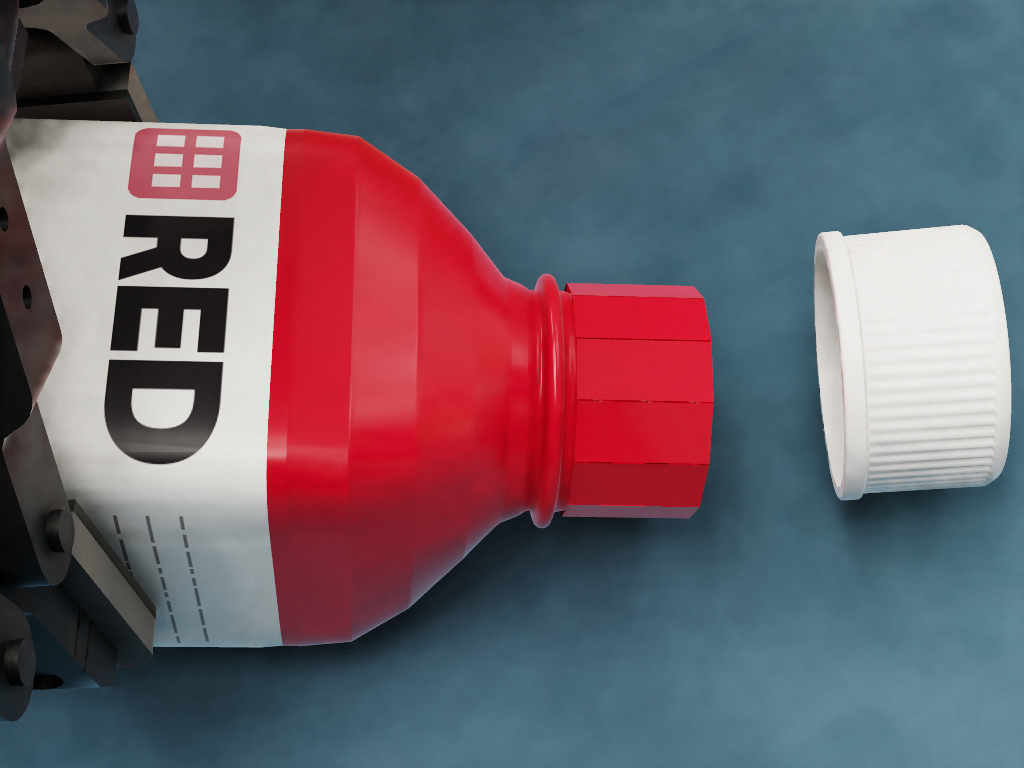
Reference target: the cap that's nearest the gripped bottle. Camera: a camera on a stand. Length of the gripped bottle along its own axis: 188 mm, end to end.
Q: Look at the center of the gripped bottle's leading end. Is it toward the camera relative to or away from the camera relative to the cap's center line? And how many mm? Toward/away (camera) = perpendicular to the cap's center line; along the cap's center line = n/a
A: Toward, 1.9 mm

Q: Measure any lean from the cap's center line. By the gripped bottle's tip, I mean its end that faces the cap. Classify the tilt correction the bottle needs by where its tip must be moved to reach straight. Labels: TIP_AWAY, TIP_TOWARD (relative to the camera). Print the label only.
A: TIP_TOWARD

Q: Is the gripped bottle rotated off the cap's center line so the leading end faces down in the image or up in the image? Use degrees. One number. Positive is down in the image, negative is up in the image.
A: 6

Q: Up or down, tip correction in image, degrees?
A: Up 6°
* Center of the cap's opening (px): (828, 367)
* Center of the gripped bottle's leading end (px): (691, 402)
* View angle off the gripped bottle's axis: 80°
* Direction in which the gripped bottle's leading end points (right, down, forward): [1.00, 0.02, 0.07]
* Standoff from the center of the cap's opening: 20.0 mm
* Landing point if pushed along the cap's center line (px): (831, 391)
